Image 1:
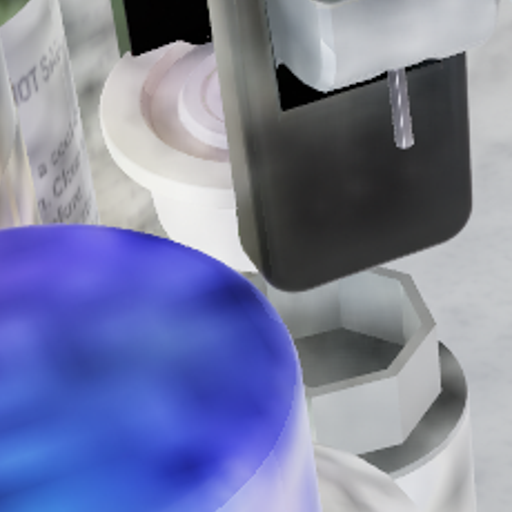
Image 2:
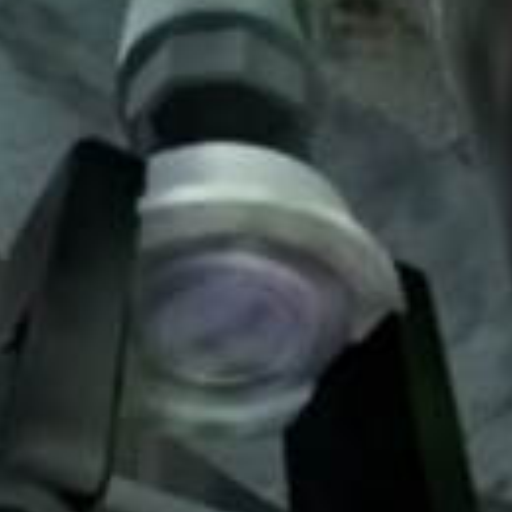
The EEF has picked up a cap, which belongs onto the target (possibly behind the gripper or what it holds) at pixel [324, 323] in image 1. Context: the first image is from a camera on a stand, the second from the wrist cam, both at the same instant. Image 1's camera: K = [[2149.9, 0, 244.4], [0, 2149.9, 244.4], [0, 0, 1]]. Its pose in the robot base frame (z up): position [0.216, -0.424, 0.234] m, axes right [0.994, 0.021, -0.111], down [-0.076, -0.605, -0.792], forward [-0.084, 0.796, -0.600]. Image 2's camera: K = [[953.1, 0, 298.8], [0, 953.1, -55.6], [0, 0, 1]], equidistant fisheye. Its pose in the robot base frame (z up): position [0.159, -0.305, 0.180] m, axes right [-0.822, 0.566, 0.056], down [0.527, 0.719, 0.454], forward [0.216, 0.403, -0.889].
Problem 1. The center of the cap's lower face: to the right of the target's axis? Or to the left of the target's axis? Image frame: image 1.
Left
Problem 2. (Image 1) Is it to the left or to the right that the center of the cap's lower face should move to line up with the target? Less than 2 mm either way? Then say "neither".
neither
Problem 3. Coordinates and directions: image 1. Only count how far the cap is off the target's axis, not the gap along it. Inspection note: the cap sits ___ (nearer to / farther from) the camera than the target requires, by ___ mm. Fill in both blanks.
Nearer to, 0.9 mm
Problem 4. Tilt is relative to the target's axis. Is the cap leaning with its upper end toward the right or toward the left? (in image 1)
Its upper end is leaning toward the left.
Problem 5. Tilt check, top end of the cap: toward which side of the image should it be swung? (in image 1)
Right
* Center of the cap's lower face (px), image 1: (296, 183)
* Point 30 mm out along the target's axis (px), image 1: (297, 88)
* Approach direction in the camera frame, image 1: [0.11, 0.79, 0.60]
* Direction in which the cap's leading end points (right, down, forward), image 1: [0.18, 0.77, 0.62]
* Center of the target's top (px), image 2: (219, 146)
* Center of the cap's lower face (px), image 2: (220, 248)
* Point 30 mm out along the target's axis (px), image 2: (216, 335)
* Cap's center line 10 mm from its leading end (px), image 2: (223, 315)
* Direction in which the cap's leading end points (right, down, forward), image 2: [-0.09, -0.39, 0.91]
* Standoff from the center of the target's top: 19.2 mm
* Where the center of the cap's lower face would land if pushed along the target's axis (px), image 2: (221, 137)
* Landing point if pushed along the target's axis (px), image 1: (313, 330)
